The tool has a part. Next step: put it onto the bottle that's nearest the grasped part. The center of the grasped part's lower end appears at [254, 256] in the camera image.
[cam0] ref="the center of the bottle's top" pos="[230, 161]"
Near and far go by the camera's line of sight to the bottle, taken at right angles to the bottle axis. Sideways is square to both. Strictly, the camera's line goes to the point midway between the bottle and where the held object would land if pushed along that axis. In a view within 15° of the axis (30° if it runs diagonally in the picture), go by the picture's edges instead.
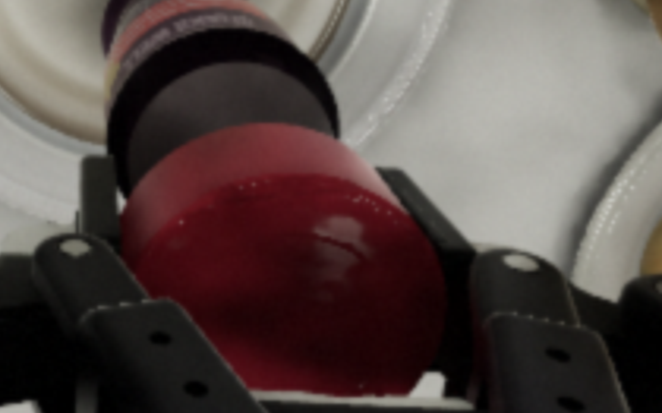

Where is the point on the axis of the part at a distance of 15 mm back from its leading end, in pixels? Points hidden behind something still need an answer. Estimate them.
[272, 303]

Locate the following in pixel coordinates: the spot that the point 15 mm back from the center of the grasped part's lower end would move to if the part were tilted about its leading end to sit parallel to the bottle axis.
[272, 304]

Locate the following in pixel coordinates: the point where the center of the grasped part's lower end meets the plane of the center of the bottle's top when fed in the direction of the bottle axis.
[226, 183]

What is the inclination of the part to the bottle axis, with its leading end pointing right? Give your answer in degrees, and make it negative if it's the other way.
-0.1

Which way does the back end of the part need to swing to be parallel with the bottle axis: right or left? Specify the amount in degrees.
Left, 0.1°

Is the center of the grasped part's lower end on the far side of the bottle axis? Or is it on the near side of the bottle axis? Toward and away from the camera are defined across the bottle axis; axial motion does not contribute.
Far side

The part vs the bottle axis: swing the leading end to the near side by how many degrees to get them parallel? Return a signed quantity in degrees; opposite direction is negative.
+0.2
